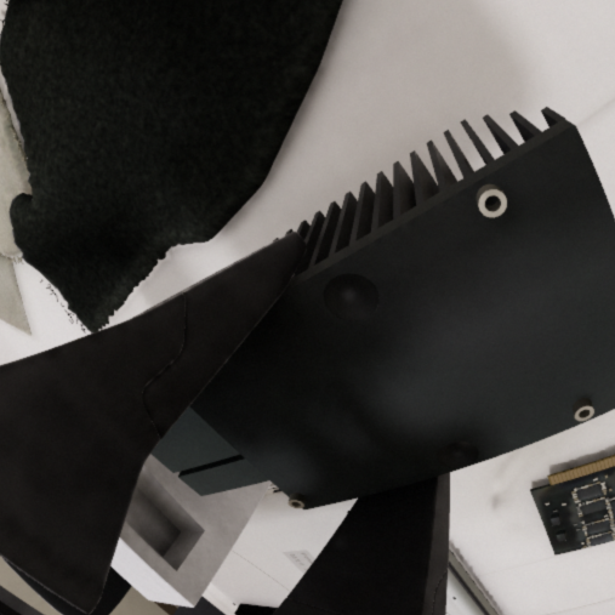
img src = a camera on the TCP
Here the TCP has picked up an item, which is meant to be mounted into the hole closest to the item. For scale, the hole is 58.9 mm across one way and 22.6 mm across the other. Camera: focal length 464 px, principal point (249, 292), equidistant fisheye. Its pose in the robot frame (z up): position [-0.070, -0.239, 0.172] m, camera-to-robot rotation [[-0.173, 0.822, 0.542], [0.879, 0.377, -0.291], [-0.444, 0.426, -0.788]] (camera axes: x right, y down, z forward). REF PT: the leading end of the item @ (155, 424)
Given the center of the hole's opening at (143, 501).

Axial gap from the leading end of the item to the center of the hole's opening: 29 mm
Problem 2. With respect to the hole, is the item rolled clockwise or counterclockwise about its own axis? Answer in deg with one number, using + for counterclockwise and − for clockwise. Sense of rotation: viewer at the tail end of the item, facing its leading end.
10
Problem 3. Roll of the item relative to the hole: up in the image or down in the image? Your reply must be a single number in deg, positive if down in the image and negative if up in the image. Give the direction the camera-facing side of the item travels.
10
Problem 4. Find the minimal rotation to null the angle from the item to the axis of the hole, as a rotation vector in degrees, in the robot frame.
[3, 4, 1]
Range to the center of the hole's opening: 18.6 cm
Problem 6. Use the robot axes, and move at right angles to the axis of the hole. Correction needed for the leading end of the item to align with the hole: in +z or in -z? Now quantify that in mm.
+z, 9 mm
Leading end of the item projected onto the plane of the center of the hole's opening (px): (116, 439)
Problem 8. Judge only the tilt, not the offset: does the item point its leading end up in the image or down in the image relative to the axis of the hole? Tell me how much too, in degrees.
Down, 1 degree
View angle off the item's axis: 40 degrees
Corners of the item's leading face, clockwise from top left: (110, 348), (219, 453), (201, 496), (79, 388)
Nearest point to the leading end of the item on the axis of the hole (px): (186, 495)
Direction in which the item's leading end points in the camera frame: [-0.72, 0.43, 0.54]
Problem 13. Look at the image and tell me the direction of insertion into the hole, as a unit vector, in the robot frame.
[0.79, -0.62, 0.00]
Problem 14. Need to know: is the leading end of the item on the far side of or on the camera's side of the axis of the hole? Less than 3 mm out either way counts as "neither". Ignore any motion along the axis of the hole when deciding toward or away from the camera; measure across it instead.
Camera's side
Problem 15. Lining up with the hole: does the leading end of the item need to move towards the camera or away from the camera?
Away
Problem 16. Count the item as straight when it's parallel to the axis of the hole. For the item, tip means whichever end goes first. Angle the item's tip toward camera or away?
away
